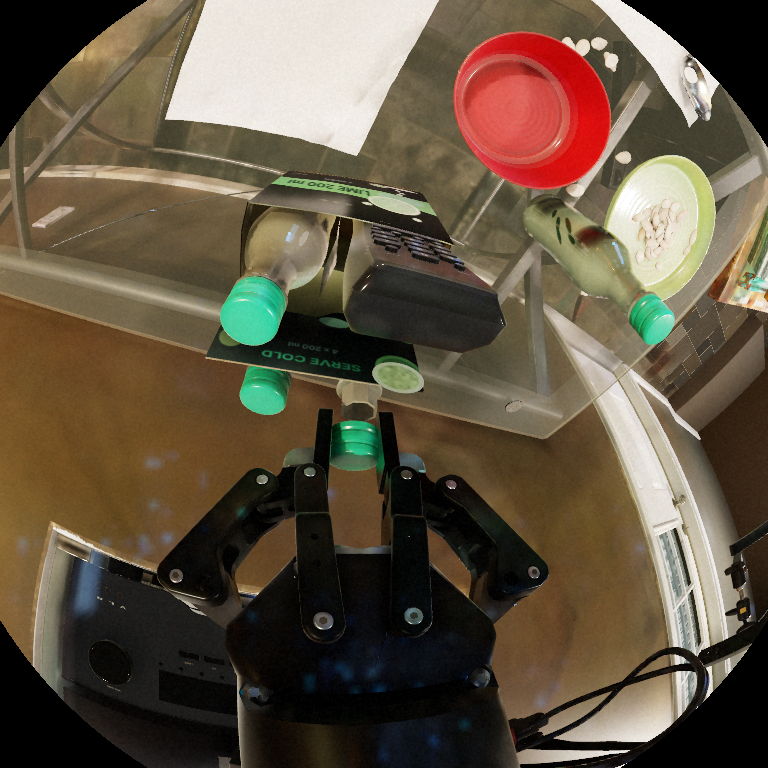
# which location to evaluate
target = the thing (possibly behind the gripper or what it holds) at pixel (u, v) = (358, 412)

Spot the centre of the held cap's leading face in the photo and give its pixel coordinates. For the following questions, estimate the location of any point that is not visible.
[354, 432]
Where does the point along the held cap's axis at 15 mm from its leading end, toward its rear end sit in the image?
[353, 459]
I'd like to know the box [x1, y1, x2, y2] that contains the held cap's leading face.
[329, 420, 379, 443]
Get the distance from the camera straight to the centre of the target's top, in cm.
16.7 cm
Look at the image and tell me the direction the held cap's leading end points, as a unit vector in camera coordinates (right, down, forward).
[-0.04, -0.80, 0.59]
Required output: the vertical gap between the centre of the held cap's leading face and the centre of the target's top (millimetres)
13.6 mm
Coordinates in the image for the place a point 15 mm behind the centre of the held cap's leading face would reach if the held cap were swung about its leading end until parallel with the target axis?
[353, 458]
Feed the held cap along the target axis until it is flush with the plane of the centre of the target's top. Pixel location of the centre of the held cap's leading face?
[354, 410]
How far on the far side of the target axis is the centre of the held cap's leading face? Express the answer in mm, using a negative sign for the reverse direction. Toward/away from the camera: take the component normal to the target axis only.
-1.0
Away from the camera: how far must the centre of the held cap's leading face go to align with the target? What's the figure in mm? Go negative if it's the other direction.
1.0
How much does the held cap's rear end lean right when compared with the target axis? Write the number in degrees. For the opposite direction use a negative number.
0
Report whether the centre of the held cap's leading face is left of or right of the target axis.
Left
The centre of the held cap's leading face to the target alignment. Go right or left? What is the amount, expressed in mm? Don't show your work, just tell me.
Right, 2.4 mm
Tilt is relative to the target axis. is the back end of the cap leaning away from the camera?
yes
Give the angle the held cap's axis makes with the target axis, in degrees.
5 deg
